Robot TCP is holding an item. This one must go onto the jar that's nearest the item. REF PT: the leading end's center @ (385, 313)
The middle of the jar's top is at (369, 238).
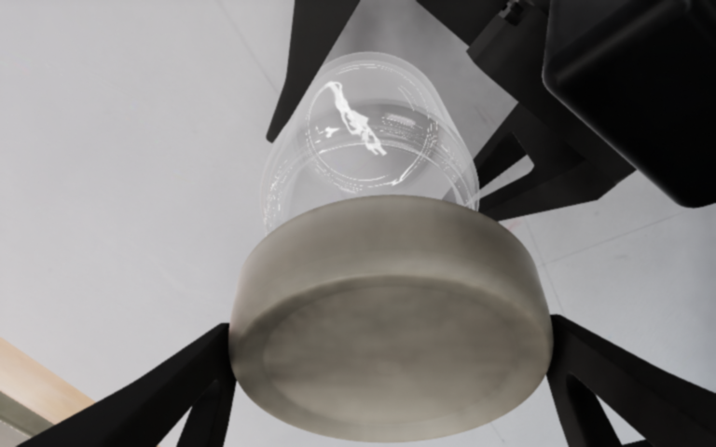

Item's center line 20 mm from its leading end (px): (389, 378)
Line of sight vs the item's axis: 52 deg
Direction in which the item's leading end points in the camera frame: [0.01, -0.65, 0.76]
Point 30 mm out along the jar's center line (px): (370, 299)
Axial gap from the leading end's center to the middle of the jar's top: 32.3 mm
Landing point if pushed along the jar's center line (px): (382, 245)
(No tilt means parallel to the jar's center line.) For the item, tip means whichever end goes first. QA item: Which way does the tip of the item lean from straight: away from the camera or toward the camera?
The tip leans 7° toward the camera.
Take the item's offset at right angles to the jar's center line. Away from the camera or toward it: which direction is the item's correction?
Toward the camera.
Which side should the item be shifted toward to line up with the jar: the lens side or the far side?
the lens side
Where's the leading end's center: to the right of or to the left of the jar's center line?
Right
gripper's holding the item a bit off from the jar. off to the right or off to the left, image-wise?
to the right
